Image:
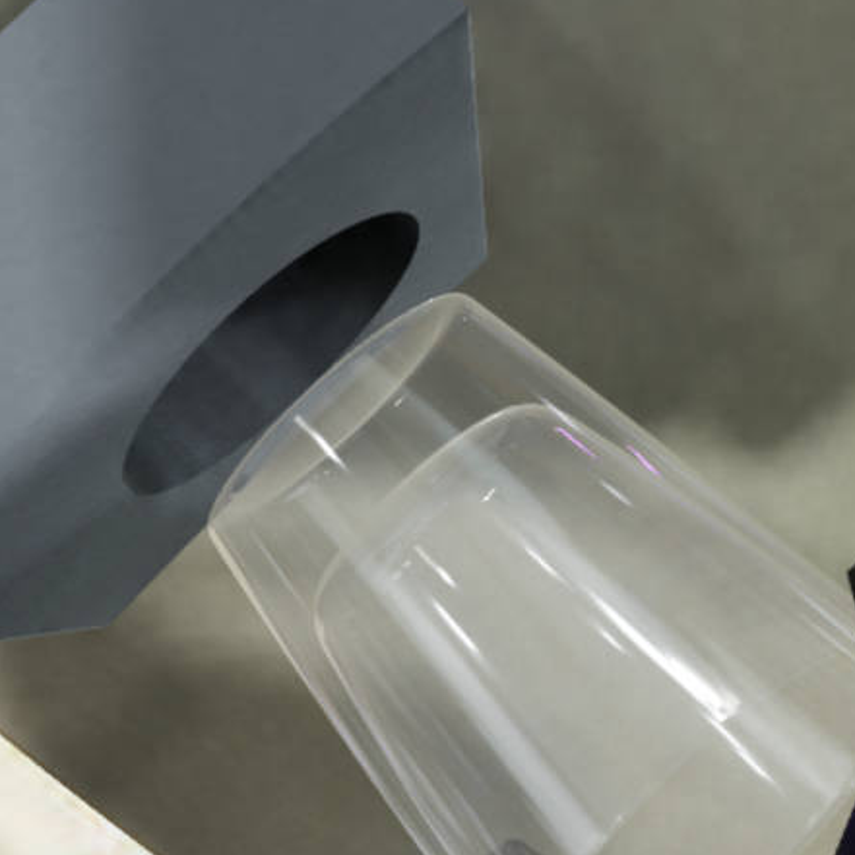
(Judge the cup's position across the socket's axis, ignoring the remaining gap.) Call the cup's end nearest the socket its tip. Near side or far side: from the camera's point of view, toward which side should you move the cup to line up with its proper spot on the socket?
Far side
